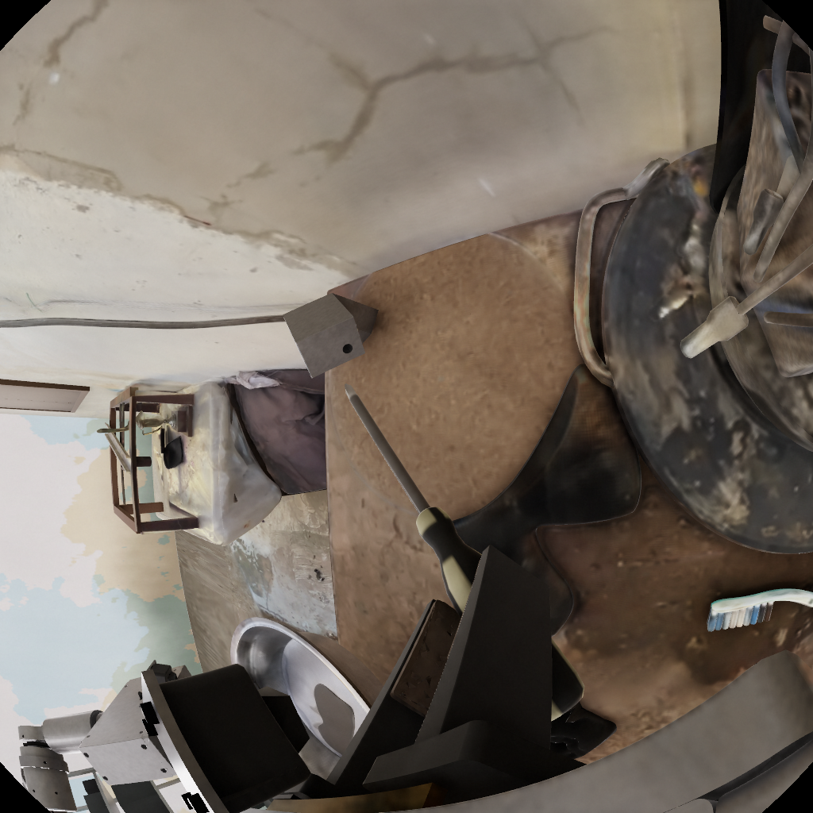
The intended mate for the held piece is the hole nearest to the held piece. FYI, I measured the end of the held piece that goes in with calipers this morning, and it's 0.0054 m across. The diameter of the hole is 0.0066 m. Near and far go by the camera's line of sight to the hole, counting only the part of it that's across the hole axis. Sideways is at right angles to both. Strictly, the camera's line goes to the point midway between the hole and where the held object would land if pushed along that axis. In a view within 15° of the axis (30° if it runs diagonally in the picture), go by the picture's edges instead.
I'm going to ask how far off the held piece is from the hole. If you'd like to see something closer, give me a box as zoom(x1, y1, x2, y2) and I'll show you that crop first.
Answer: zoom(300, 300, 400, 400)
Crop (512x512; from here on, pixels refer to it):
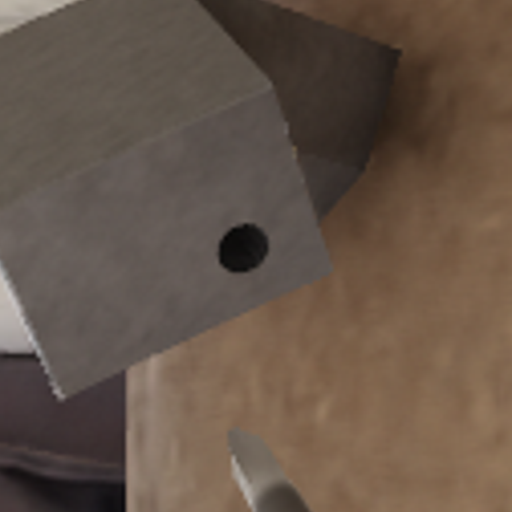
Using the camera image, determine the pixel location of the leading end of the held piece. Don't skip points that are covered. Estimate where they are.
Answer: [232, 431]
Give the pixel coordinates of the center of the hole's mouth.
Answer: [243, 248]
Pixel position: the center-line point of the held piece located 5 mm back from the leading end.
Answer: [248, 457]
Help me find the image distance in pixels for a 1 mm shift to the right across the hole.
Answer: 8.5
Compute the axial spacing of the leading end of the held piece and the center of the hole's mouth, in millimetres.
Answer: 27.0
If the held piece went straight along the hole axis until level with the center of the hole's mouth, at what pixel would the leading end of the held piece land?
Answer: [161, 316]
